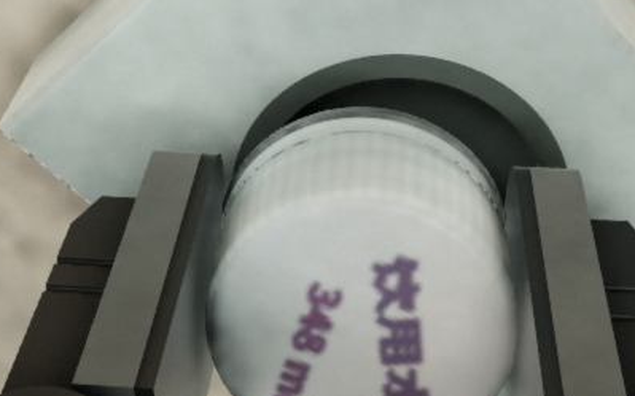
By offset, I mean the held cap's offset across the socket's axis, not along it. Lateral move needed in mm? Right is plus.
3.8 mm

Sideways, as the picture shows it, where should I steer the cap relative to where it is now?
Further right

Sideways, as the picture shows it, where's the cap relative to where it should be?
Too far left

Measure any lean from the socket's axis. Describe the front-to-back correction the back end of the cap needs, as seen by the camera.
Leaning away from the camera

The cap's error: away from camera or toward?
Toward the camera.

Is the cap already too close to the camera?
Yes

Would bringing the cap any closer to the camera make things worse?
Yes
